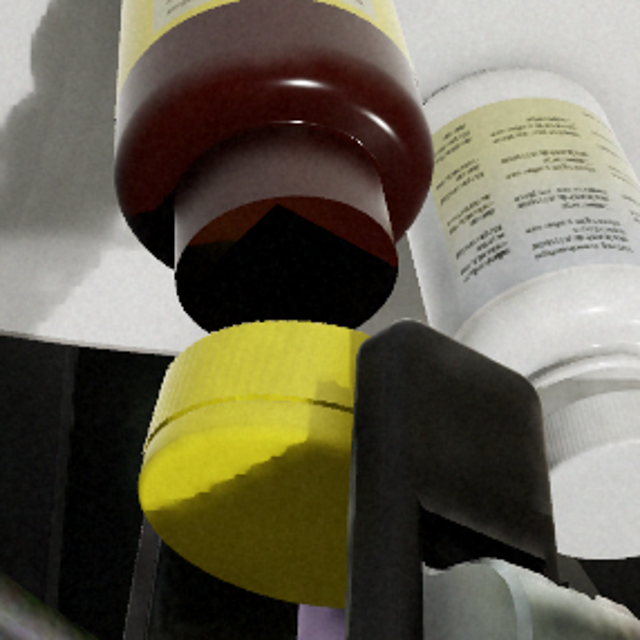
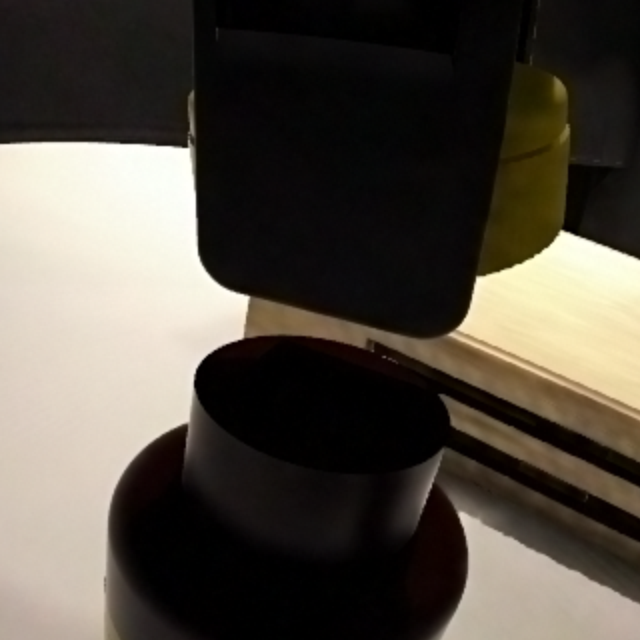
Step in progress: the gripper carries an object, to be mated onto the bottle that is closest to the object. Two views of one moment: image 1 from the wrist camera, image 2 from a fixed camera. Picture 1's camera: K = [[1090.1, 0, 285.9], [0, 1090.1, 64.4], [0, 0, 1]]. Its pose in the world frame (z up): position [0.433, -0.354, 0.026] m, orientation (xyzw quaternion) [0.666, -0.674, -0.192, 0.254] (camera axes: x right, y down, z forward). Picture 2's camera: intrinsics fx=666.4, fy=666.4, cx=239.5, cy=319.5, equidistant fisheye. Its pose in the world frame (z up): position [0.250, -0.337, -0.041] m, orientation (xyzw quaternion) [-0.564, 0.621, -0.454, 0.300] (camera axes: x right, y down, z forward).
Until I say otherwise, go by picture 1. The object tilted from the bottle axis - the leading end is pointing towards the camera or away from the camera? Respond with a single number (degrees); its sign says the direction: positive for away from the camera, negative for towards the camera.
-2
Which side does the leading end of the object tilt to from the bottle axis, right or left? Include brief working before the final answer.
Leading end at [319, 420]
10 mm back along its center line: [306, 494]
If it were straight, that would be at [328, 493]
The difference has a component of 22.3 px left
At about 8.48 px/mm, that's 22.3 / 8.48 = 2.6 mm
Its rear end leans asin(2.6 / 10) = 15° that way, so its leading end points right
So: Right
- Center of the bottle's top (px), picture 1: [287, 277]
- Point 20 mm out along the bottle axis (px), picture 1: [301, 395]
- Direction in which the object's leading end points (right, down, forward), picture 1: [0.17, -0.63, 0.76]
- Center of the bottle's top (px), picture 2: [324, 393]
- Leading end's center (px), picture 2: [381, 203]
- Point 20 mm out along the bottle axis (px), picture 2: [359, 237]
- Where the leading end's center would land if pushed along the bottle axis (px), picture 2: [338, 392]
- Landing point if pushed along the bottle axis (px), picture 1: [300, 275]
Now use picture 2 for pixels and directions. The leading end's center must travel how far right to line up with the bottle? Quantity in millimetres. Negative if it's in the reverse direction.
-1.6
